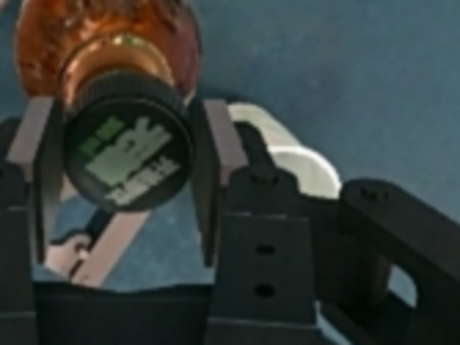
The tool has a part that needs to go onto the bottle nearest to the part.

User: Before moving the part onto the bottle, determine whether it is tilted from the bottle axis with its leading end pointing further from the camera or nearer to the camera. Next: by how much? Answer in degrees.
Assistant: 0°
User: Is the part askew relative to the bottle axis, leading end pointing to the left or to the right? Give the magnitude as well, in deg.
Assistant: right, 4°
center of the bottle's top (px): (118, 107)
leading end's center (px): (127, 128)
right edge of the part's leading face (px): (190, 122)
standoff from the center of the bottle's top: 14.3 mm
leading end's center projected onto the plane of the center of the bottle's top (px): (124, 107)
